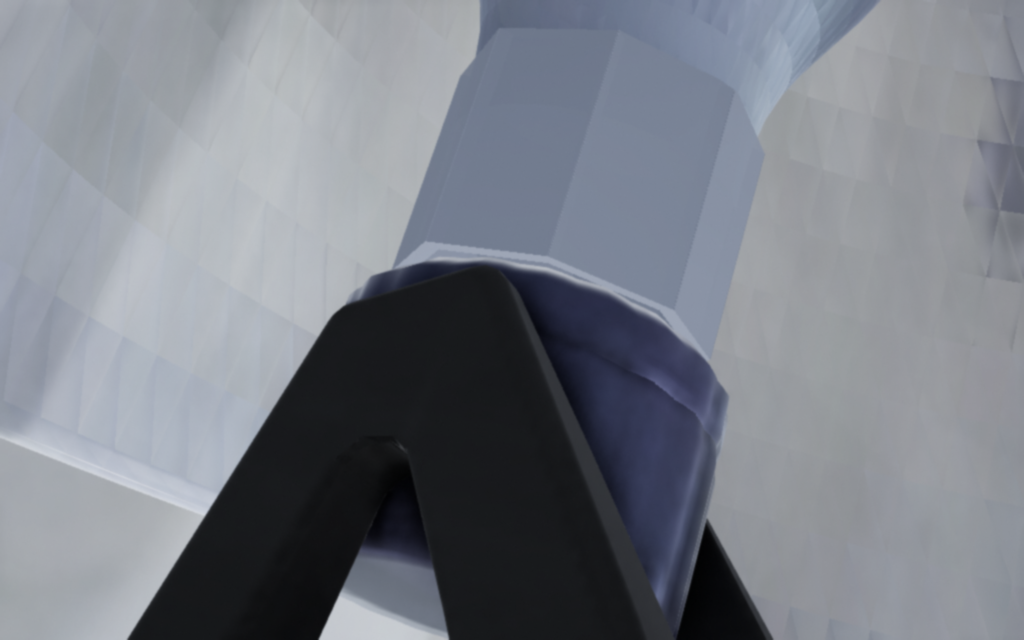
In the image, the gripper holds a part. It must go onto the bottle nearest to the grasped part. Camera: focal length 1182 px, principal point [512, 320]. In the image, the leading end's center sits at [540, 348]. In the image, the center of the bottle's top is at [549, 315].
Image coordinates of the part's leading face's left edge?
[360, 294]

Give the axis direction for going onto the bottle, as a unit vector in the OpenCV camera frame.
[0.29, -0.92, 0.28]

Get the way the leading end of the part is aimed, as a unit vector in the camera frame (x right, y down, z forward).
[0.28, -0.86, 0.42]

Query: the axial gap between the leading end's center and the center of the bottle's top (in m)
0.003 m

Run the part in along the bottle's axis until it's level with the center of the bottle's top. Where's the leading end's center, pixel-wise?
[550, 316]

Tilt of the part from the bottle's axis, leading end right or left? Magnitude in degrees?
0°

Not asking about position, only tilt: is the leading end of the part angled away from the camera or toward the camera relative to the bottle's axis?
Away

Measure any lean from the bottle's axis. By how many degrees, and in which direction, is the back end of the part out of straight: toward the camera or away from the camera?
9°, toward the camera
